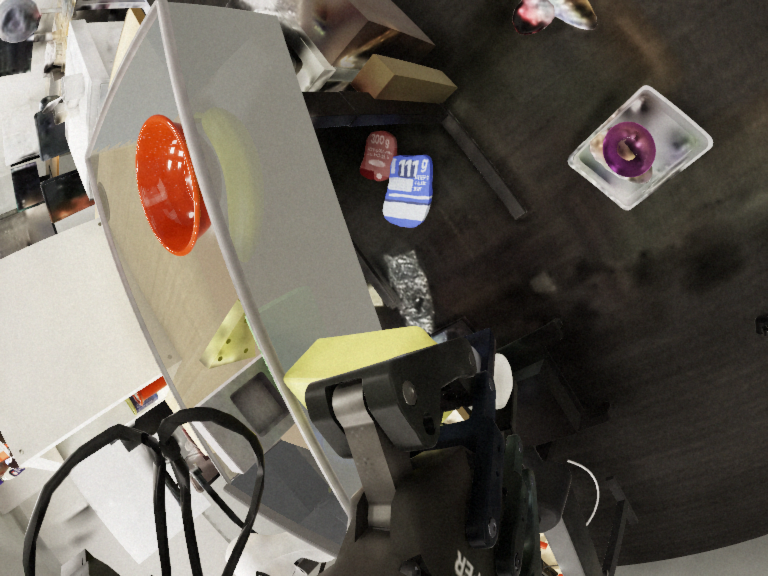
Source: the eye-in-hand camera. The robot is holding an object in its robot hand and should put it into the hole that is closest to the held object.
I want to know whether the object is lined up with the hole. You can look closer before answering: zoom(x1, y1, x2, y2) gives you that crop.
zoom(170, 130, 570, 530)
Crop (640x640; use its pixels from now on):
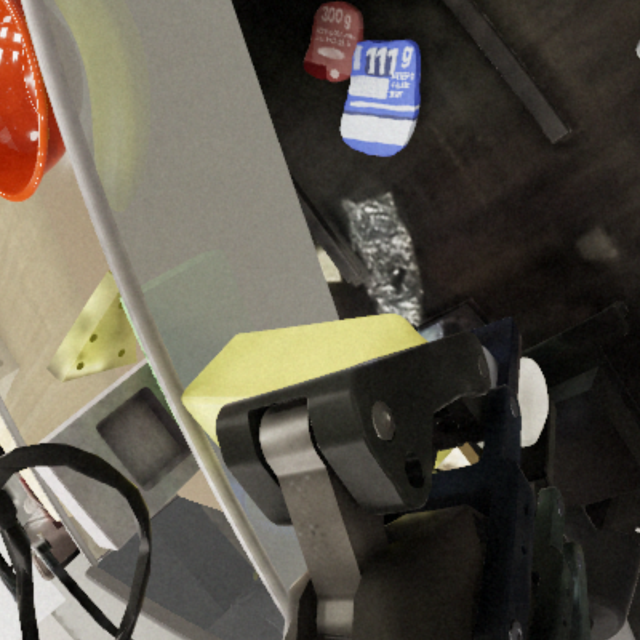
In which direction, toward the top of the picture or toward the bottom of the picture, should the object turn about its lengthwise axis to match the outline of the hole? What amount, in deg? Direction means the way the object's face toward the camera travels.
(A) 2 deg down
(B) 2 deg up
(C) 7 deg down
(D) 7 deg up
D
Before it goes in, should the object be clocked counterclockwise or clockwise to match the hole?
clockwise
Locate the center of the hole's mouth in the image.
[146, 438]
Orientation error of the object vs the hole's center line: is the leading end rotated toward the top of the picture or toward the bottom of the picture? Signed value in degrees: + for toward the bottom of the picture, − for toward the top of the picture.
-10
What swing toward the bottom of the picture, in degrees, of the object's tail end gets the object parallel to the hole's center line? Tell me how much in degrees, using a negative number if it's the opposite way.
-10
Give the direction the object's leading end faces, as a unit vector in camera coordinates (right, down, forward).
[-0.74, 0.18, 0.65]
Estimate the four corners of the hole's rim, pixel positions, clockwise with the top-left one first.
[93, 426], [146, 383], [195, 448], [147, 495]
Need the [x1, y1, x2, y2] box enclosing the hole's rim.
[93, 383, 195, 495]
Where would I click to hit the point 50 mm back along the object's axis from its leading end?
[323, 405]
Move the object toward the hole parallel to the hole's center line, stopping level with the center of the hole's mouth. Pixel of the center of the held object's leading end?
[135, 432]
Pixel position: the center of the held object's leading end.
[240, 404]
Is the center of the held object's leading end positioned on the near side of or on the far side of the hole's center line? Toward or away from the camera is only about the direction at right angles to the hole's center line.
near side
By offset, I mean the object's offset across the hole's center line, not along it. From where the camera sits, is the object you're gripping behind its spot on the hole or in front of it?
In front
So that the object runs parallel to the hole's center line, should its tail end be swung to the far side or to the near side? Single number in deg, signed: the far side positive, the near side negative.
-2
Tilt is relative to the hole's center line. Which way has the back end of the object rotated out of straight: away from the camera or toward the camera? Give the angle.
Away from the camera, 2°
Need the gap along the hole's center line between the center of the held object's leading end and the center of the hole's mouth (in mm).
117 mm
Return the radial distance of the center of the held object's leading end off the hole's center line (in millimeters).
8 mm
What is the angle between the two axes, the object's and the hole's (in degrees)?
10 deg
